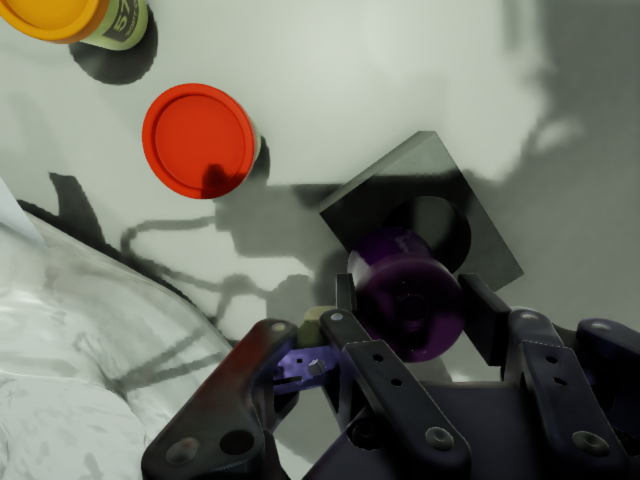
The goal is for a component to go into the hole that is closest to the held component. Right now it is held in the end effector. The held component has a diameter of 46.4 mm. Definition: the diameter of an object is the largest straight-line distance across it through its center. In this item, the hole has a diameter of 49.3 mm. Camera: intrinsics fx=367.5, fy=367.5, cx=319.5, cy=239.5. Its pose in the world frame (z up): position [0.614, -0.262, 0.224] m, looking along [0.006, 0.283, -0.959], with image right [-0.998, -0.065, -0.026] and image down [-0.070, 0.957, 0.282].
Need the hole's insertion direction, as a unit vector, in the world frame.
[0.00, 0.00, -1.00]
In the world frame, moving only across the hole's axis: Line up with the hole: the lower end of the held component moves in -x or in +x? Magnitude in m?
-x, 0.0165 m
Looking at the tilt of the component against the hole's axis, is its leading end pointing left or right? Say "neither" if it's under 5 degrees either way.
neither
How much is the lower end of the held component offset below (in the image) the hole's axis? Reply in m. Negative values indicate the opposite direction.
0.0142
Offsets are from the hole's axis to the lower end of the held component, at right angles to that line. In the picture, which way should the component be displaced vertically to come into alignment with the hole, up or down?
Up
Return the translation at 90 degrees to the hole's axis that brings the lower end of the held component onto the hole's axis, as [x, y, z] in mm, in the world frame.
[-16.5, -15.3, 0.0]
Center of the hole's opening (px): (424, 241)
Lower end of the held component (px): (390, 267)
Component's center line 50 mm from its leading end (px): (409, 310)
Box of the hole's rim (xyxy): [377, 195, 471, 284]
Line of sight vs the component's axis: 23 degrees
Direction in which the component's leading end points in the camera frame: [0.03, -0.28, 0.96]
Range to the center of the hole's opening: 20.3 cm
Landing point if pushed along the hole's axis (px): (389, 266)
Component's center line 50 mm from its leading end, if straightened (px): (409, 310)
